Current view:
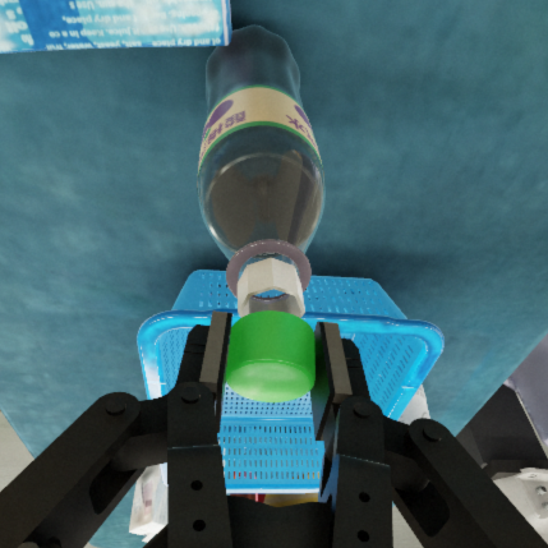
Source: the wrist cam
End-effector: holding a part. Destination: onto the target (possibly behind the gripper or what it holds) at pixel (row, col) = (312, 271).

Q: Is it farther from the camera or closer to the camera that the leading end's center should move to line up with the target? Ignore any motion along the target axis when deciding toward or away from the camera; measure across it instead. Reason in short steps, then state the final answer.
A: Leading end at [272, 338], target at [271, 312]
Gap along the axis ≈ 11.5 mm
Pushed straight on, it lands at [270, 315]
Its miss has a component of 3.3 px farther from the camera
Scale that way ≈ 1.91 px/mm
Offset = 3.3 / 1.91 = 1.7 mm
=> Closer
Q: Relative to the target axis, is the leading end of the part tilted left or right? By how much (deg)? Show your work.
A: Leading end at [272, 338]
10 mm back along its center line: [270, 361]
If it were straight, that would be at [273, 359]
The difference has a component of 3.1 px left
At about 2.87 px/mm, that's 3.1 / 2.87 = 1.1 mm
Its rear end leans asin(1.1 / 10) = 6° that way, so its leading end points right
=> 6° right
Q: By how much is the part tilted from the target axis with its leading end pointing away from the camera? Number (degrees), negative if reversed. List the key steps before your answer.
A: Leading end at [272, 338]
10 mm back along its center line: [270, 361]
If it were straight, that would be at [273, 359]
The difference has a component of 1.9 px farther from the camera
At about 1.82 px/mm, that's 1.9 / 1.82 = 1.0 mm
Its rear end leans asin(1.0 / 10) = 6° that way, so its leading end points closer to the camera
=> -6
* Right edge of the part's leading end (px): [314, 338]
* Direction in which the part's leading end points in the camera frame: [0.05, -0.85, 0.52]
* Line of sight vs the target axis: 44°
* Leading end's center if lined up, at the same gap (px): [273, 334]
